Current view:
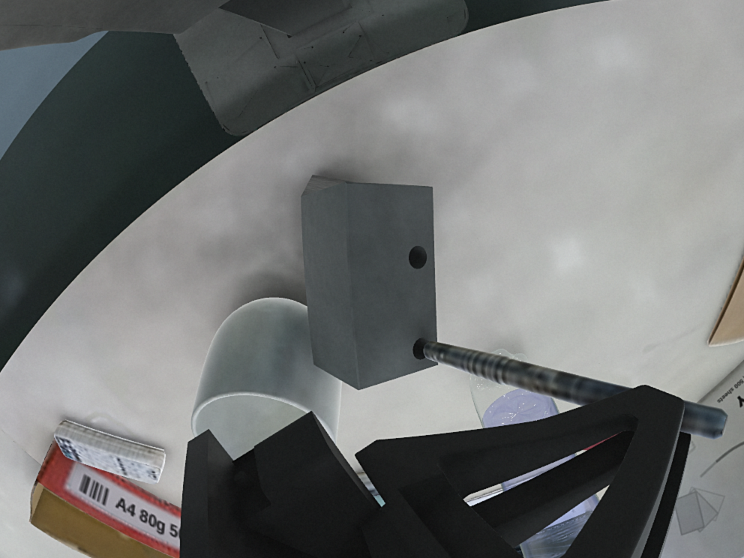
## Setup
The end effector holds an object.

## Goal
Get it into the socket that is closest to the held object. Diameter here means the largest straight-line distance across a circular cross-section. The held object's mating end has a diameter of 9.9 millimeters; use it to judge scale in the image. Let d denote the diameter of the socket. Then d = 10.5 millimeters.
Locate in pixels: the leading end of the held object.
(429, 349)
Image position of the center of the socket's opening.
(421, 348)
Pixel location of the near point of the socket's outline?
(413, 346)
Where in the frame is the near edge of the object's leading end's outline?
(422, 347)
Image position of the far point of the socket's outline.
(429, 351)
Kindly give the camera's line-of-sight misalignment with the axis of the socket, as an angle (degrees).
42 degrees
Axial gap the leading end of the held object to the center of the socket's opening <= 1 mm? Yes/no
No
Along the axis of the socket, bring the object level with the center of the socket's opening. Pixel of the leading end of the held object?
(422, 347)
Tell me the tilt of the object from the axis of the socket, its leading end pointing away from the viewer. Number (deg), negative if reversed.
5
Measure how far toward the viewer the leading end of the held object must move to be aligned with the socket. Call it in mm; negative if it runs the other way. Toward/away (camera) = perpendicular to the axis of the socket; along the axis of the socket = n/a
0.0
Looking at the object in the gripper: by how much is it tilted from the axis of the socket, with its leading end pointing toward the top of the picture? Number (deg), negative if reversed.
-1
